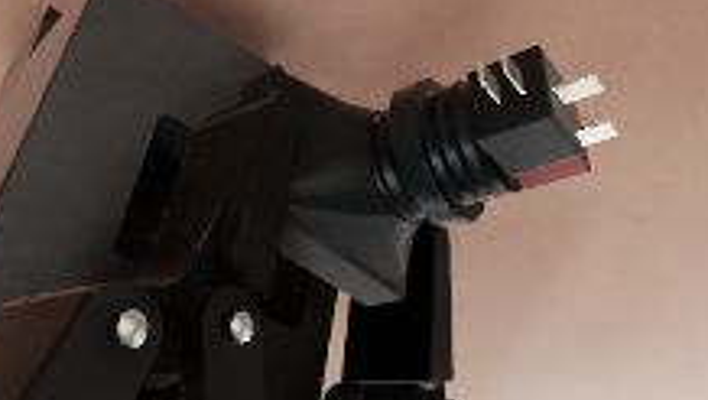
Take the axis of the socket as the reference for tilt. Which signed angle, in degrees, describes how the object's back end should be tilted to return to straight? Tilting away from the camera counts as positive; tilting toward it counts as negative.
-14°
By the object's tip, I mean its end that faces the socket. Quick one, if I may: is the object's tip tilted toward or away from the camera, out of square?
Toward
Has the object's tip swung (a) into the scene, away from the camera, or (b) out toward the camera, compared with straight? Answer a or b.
b
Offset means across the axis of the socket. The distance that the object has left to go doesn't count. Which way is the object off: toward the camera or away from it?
Away from the camera, 9 mm.
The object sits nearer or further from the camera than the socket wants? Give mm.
Further, 9 mm.
